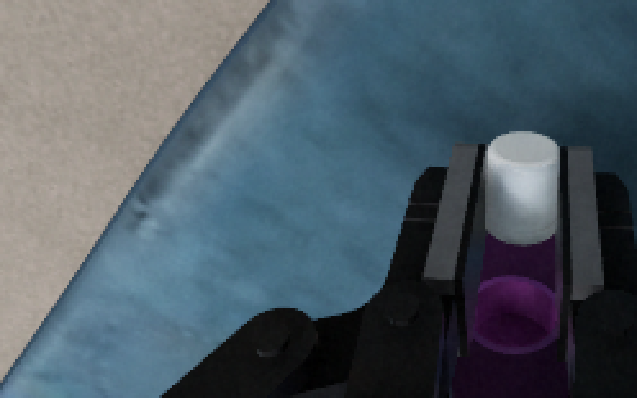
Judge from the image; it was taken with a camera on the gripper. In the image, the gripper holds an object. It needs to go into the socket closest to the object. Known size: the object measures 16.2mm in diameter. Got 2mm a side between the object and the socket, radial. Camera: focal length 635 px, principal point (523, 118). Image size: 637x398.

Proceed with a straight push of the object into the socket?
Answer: No. Move the object 2.5 mm closer to the camera. Then slide it straight in.
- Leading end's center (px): (521, 221)
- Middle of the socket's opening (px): (513, 312)
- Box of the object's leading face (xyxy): [483, 198, 558, 245]
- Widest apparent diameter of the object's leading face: 75 px
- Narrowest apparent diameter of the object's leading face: 46 px
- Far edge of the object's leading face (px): (523, 198)
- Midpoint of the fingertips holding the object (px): (521, 199)
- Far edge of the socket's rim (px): (515, 281)
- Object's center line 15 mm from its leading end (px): (523, 162)
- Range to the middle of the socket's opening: 15.4 cm
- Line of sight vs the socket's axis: 43°
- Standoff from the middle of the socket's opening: 24.9 mm
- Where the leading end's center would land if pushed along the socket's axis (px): (514, 304)
